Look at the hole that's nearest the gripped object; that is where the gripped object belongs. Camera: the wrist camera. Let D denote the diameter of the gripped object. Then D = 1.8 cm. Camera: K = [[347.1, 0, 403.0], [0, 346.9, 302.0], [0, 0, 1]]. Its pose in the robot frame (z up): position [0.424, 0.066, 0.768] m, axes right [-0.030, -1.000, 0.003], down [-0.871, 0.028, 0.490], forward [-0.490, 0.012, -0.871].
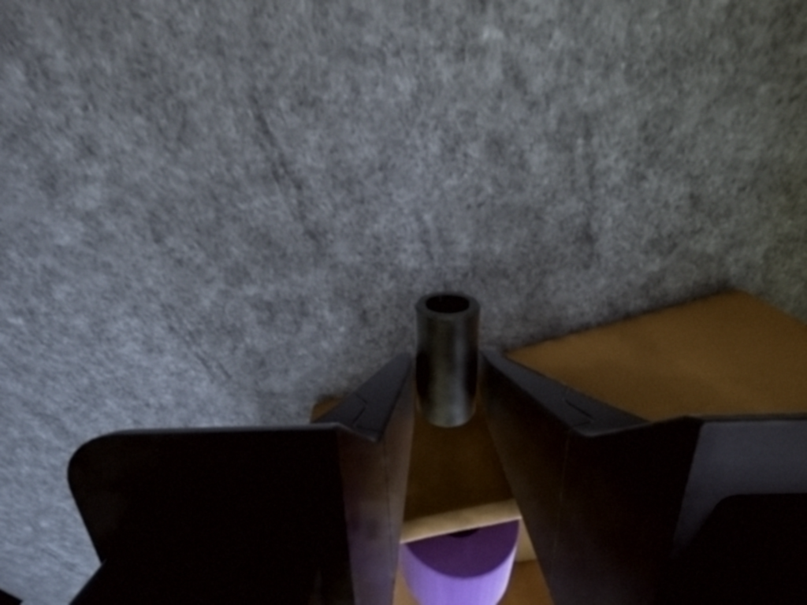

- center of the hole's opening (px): [456, 507]
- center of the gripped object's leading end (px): [445, 407]
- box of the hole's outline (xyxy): [428, 481, 484, 537]
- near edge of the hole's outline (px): [454, 536]
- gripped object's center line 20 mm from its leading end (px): [446, 353]
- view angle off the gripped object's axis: 49°
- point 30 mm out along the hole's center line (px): [459, 458]
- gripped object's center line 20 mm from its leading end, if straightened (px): [447, 356]
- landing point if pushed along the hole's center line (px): [441, 510]
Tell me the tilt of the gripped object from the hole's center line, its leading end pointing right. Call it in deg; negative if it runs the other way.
1
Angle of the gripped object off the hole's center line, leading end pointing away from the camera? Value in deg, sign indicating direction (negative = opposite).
-5
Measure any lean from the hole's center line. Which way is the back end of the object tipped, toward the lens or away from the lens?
Away from the lens
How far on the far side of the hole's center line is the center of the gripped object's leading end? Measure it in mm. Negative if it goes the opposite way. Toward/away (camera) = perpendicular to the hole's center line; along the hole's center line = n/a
-2
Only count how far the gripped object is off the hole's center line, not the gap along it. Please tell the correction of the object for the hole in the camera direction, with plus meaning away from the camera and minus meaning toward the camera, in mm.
+2 mm
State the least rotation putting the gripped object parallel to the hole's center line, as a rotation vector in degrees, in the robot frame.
[0, -5, 0]
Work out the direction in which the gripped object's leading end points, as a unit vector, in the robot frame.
[-1.00, -0.01, 0.09]
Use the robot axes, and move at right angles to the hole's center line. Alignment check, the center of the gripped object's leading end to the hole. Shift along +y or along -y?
-y
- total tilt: 5°
